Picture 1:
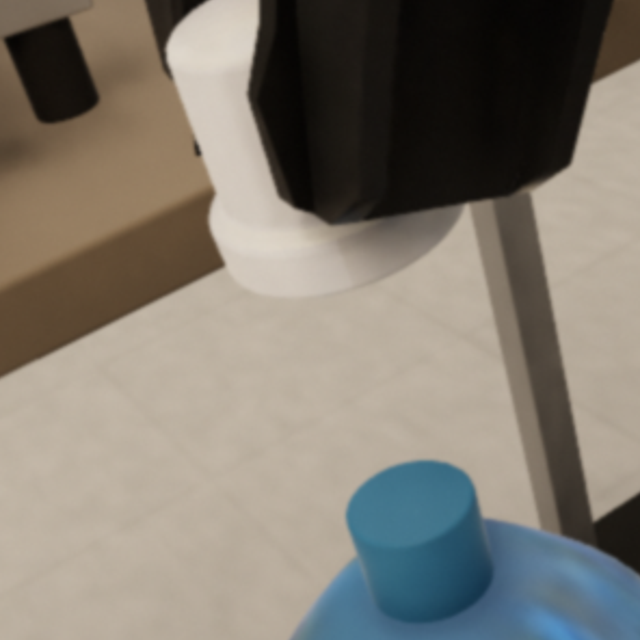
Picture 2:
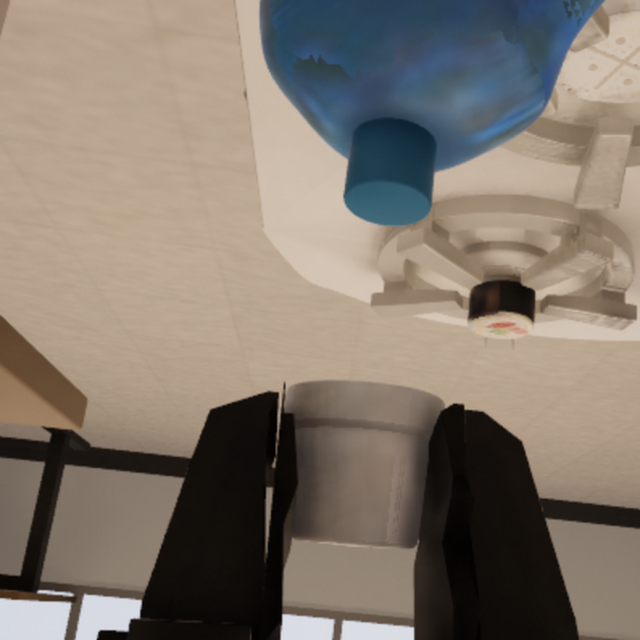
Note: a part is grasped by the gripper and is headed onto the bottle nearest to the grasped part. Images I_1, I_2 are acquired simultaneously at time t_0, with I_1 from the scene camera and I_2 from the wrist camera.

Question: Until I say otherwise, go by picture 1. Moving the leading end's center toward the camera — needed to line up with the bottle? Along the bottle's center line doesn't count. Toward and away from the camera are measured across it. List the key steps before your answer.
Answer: Picture 1: leading end at (346, 225), bottle at (409, 500)
Picture 2: leading end at (366, 396), bottle at (387, 205)
Let g be the gap along the axis, d the offset away from picture 1's camera, and s the offset to the right in picture 1
s ≈ 1.8 mm
In picture 1 it looks 28.3 mm out along the axis: 0.79 g + 0.62 d = 28.3
In picture 2 it looks 0.1 mm across the axis (right is positive): -0.9 d + 0.43 s = 0.1
Solving: g = 35.2 mm, d = 0.7 mm
Final answer: yes
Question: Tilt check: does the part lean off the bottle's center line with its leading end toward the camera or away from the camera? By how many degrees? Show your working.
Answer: Leading end at (346, 225)
10 mm back along its center line: (314, 139)
If it were straight, that would be at (321, 134)
The difference has a component of 2.3 px toward the camera
At about 3.85 px/mm, that's 2.3 / 3.85 = 0.6 mm
Its back end leans asin(0.6 / 10) = 3° that way, so its leading end points away from the camera
Final answer: away, 3 deg
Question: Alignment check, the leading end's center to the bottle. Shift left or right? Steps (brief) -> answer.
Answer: Leading end at (346, 225), bottle at (409, 500)
Gap along the axis ≈ 35.4 mm
Pushed straight on, it lands at (422, 492)
Its miss has a component of 15.4 px right
Scale that way ≈ 8.59 px/mm
Offset = 15.4 / 8.59 = 1.8 mm
Final answer: left
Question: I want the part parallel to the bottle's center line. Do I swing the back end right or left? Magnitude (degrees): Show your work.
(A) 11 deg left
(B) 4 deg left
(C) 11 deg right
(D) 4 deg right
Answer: Leading end at (346, 225)
10 mm back along its center line: (314, 139)
If it were straight, that would be at (321, 134)
The difference has a component of 7.2 px left
At about 10.36 px/mm, that's 7.2 / 10.36 = 0.7 mm
Its back end leans asin(0.7 / 10) = 4° that way, so its leading end points right
Final answer: D
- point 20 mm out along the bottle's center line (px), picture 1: (367, 359)
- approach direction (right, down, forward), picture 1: [0.22, 0.80, 0.55]
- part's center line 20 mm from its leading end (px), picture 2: (355, 521)
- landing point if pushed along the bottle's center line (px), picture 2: (388, 200)
